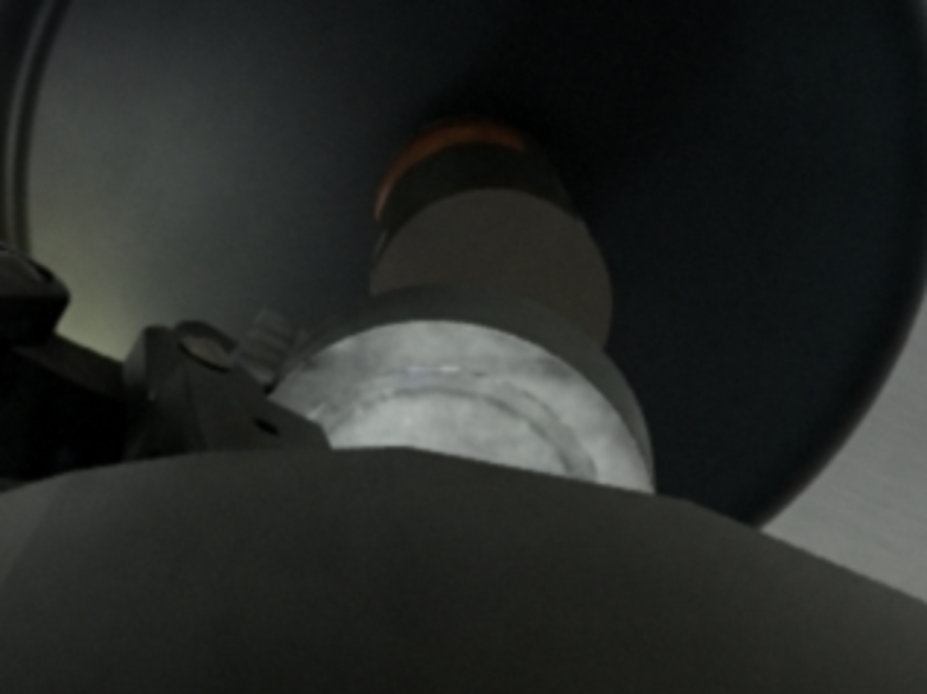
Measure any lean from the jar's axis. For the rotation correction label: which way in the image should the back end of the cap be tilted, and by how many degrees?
Right, 6°
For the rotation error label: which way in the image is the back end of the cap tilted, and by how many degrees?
Left, 6°
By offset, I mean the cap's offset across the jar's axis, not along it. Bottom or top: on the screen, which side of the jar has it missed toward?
top
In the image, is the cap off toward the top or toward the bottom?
Top
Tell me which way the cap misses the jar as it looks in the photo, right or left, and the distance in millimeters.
Left, 9 millimeters
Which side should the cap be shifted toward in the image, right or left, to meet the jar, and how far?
Right, 9 mm
